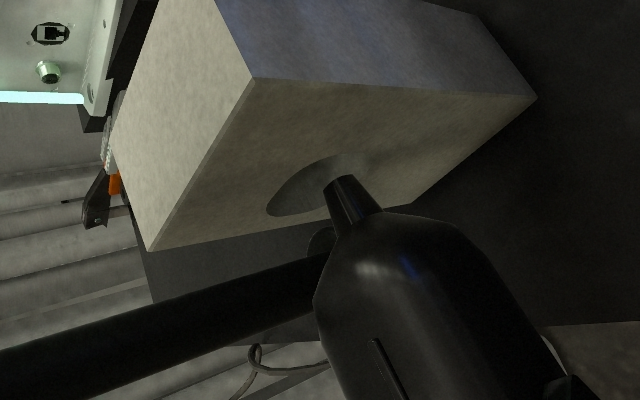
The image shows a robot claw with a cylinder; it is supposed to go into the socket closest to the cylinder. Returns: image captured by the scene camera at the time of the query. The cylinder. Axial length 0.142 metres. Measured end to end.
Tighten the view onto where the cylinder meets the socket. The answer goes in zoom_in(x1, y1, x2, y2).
zoom_in(160, 40, 520, 400)
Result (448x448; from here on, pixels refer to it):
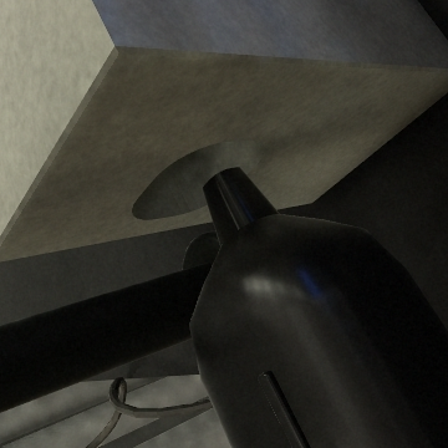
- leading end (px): (221, 179)
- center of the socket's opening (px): (199, 182)
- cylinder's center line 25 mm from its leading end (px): (274, 275)
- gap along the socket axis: 2.8 mm
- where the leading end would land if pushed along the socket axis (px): (216, 169)
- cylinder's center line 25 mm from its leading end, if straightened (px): (273, 276)
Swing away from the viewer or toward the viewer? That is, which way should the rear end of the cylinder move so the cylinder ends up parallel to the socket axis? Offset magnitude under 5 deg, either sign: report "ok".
ok
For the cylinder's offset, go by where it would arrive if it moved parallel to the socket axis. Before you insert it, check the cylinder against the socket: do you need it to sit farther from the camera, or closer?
Farther
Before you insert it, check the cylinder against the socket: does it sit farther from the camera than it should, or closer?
Closer
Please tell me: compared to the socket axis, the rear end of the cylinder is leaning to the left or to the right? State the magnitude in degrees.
1.0 deg right
